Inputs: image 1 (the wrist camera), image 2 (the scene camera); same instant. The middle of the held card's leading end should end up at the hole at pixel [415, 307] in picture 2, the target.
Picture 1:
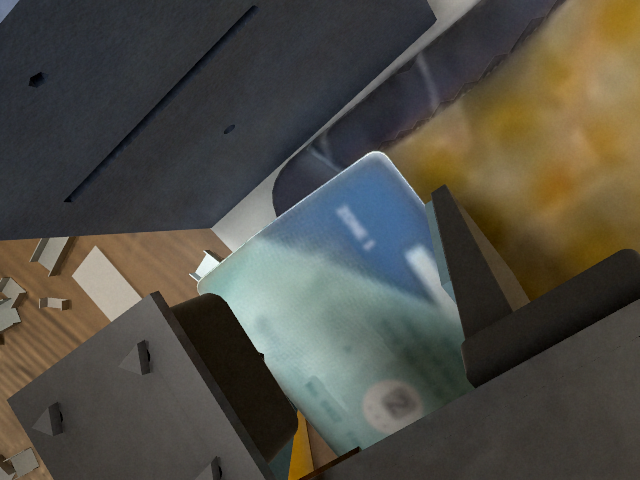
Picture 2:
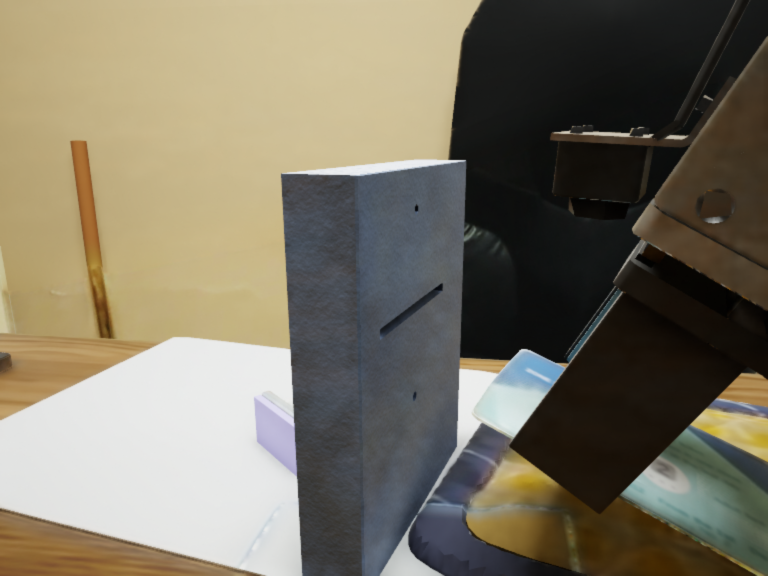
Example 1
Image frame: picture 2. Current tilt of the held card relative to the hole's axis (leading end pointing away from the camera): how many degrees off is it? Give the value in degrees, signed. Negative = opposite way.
-2
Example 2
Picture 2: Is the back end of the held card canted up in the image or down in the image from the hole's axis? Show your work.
Leading end at (496, 375)
50 mm back along its center line: (634, 445)
If it were straight, that would be at (647, 400)
The difference has a component of 47.5 px down in the image
At about 3.06 px/mm, that's 47.5 / 3.06 = 15.5 mm
Its back end leans asin(15.5 / 50) = 18° that way, so its leading end points up in the image
Answer: down
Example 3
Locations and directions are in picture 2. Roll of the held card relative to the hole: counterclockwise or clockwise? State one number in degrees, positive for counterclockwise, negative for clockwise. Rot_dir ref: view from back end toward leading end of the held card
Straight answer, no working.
2
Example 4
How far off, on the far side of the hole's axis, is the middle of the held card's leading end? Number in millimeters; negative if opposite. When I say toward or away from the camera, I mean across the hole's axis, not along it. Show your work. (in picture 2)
Picture 2: leading end at (496, 375), hole at (415, 307)
Picture 1: leading end at (277, 216), hole at (156, 110)
Let g be the gap along the axis, d the offset away from picture 2's camera, and s the offset downward in picture 2
s ≈ 20.7 mm
In picture 2 it looks 32.4 mm out along the axis: 0.94 g + 0.34 d - 0.02 s = 32.4
In picture 1 it looks 8.2 mm across the axis (right is positive): 1.0 d - 0.01 s = 8.2
Solving: g = 31.9 mm, d = 8.4 mm
Answer: 8.4
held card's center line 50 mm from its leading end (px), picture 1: (396, 364)
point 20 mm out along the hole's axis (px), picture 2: (467, 313)
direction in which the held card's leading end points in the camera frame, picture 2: [-0.84, -0.41, 0.36]
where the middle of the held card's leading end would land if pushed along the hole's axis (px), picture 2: (415, 362)
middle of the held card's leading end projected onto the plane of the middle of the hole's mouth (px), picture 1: (204, 122)
